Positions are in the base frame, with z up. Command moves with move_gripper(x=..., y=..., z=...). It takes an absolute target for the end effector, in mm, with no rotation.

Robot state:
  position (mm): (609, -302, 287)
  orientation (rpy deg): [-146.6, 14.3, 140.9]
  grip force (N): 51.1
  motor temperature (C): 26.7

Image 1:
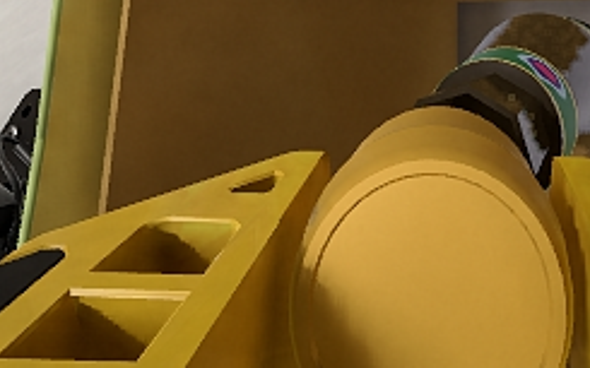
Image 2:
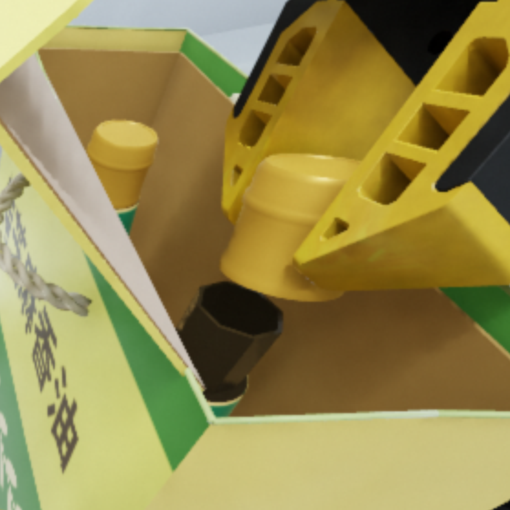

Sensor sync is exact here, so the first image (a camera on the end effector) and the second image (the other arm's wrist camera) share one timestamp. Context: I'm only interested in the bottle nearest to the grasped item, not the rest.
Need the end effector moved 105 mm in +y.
move_gripper(x=609, y=-197, z=287)
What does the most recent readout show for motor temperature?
26.7 C
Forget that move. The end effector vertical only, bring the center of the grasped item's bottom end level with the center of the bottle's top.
move_gripper(x=609, y=-302, z=272)
